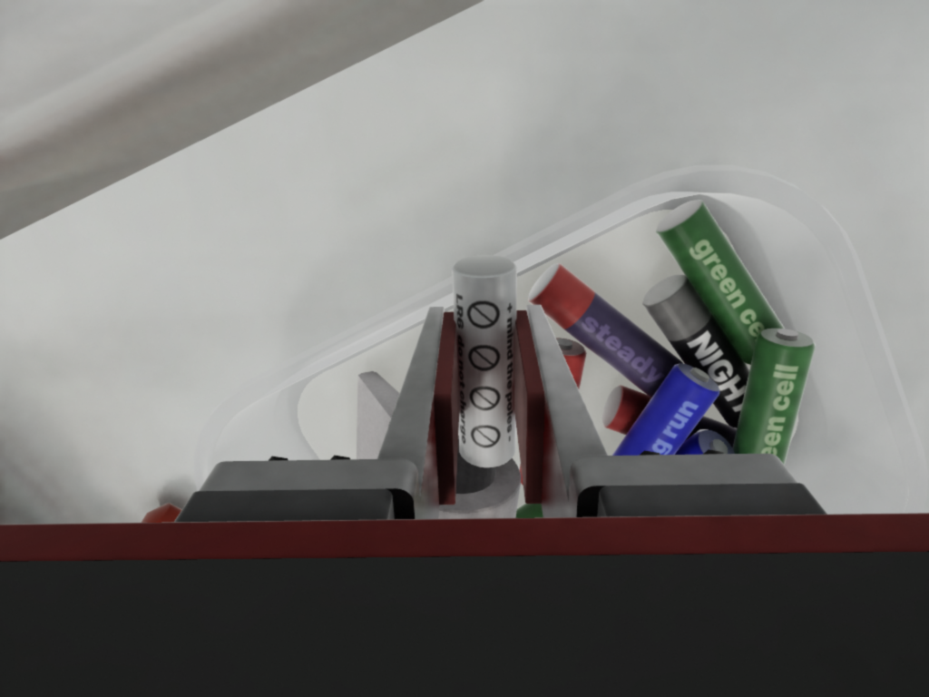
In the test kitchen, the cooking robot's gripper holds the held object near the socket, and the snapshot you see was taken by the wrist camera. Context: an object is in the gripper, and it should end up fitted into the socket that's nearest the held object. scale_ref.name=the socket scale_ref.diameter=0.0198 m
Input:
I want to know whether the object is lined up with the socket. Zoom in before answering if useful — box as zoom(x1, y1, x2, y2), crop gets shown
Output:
zoom(330, 230, 630, 530)
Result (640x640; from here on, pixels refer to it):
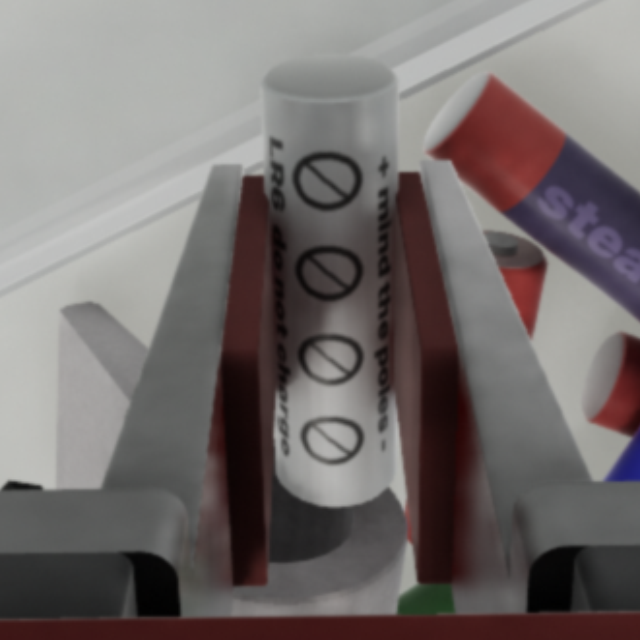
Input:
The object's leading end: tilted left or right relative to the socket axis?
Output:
right
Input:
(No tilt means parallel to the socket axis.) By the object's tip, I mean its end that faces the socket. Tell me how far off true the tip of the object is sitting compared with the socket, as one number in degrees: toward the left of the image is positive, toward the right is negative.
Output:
-7°
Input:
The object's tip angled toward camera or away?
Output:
away
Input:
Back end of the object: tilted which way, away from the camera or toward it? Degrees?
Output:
Toward the camera, 2°
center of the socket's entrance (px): (271, 510)
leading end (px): (336, 484)
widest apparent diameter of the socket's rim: 169 px
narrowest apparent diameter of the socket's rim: 99 px
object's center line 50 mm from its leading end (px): (329, 75)
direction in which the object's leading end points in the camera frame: [0.03, 0.90, 0.44]
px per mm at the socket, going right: 8.5
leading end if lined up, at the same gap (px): (274, 478)
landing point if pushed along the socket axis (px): (332, 516)
